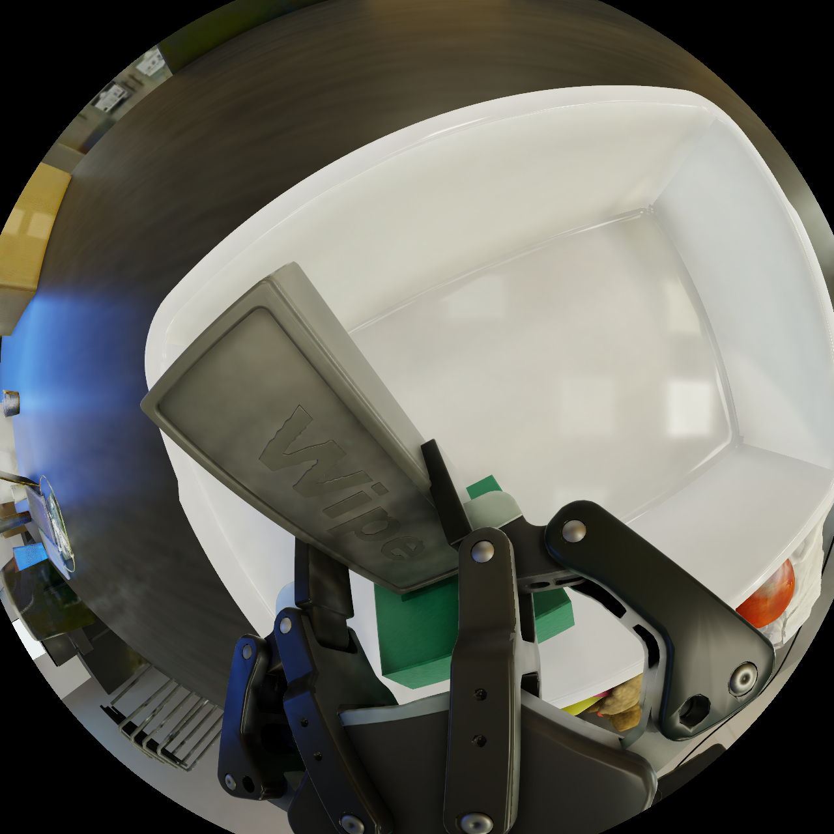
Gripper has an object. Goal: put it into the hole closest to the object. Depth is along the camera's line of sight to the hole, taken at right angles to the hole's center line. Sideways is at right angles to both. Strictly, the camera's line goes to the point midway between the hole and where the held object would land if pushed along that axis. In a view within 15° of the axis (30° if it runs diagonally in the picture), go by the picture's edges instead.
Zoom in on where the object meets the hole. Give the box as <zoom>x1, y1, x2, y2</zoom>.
<zoom>110, 270, 570, 730</zoom>
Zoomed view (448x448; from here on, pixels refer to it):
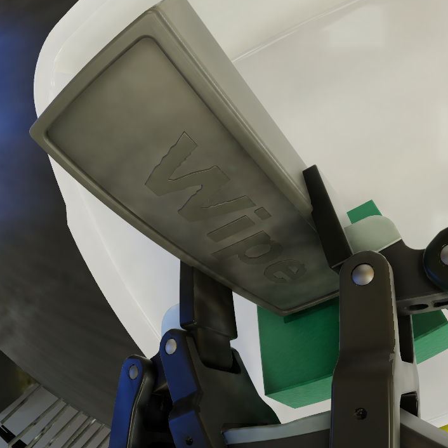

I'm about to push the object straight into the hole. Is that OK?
No. Tilt the object's tail end 8.0° right and 9.7° away from the camera, pivoting on its leading end. Twist it 4.3° counterclockwise, as seen from its tail end. Then push it straight in.

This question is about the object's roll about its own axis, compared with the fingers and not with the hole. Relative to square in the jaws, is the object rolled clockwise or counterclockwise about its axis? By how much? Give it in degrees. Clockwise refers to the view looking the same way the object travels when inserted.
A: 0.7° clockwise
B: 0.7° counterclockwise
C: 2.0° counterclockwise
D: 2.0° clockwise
D

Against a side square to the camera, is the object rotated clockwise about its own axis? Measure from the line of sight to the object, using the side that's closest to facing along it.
yes
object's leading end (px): (318, 274)
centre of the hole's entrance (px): (324, 280)
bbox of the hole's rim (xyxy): [277, 238, 381, 324]
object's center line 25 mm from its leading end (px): (293, 252)
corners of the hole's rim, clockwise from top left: (277, 276), (359, 238), (381, 282), (284, 324)
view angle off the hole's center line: 41.0°
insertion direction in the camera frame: [0.42, 0.81, 0.41]
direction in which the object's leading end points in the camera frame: [0.47, 0.67, 0.58]
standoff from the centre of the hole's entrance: 0.0066 m
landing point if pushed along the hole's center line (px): (324, 281)
